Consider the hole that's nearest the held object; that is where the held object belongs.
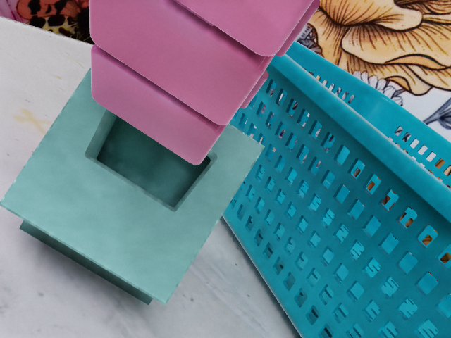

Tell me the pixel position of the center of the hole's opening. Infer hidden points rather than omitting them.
(149,152)
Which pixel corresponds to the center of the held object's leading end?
(166,102)
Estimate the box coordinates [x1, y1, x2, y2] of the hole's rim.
[87, 91, 217, 209]
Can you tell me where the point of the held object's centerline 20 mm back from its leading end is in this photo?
(178,68)
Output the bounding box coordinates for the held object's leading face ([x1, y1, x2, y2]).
[91, 39, 236, 168]
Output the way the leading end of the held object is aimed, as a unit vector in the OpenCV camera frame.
[-0.25, 0.27, 0.93]
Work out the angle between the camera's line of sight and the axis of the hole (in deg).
4
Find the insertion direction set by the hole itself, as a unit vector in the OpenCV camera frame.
[-0.12, 0.02, 0.99]
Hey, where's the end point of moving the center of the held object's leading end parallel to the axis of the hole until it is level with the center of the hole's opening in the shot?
(167,114)
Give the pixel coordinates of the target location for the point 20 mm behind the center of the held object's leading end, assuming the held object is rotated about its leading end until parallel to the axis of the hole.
(166,88)
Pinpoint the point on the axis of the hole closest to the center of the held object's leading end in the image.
(145,147)
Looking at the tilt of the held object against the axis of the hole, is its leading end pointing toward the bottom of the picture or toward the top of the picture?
down
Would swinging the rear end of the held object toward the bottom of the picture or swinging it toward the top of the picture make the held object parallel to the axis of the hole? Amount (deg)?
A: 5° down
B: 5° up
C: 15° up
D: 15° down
D
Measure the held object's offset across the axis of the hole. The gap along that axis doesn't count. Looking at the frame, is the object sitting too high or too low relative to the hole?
Too high
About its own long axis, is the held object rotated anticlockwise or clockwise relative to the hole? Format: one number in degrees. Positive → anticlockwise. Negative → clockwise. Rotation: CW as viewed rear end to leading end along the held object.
-1
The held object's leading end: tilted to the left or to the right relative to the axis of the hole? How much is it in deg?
8° left
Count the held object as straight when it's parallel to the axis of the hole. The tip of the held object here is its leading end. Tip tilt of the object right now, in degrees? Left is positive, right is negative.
+8°
